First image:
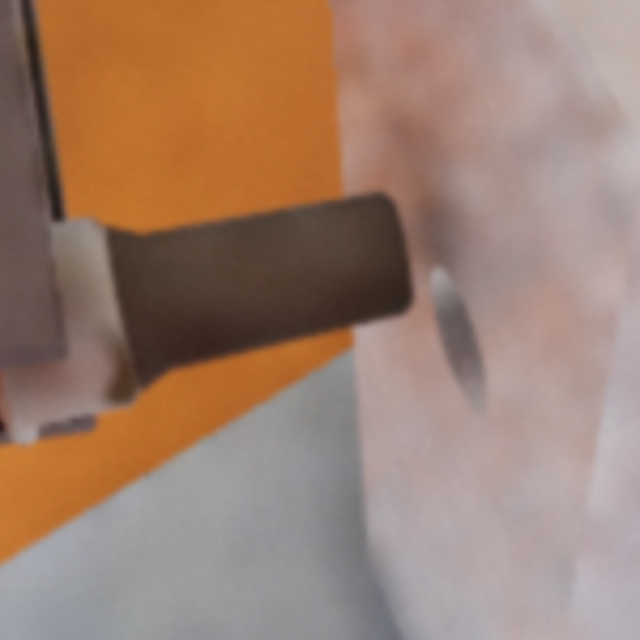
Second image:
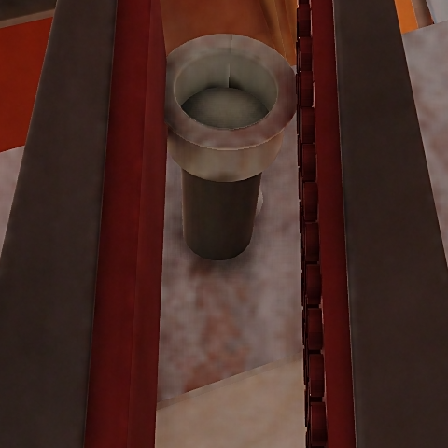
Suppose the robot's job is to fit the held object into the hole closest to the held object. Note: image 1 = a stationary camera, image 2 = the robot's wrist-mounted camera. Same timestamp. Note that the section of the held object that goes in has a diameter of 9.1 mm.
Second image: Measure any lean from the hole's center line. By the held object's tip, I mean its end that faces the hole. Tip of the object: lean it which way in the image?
Right
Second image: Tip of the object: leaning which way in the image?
Left
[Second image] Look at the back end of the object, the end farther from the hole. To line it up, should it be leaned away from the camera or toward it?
Away
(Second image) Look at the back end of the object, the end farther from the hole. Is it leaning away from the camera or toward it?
Toward it
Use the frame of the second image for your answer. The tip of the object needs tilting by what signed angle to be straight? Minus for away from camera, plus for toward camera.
+7°
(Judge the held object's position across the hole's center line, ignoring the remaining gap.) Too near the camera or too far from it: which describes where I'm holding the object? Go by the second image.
Too near the camera.
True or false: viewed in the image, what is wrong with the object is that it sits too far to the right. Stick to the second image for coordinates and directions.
False
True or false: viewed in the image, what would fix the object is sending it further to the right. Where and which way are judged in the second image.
True
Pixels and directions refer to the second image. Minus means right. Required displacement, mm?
-1 mm
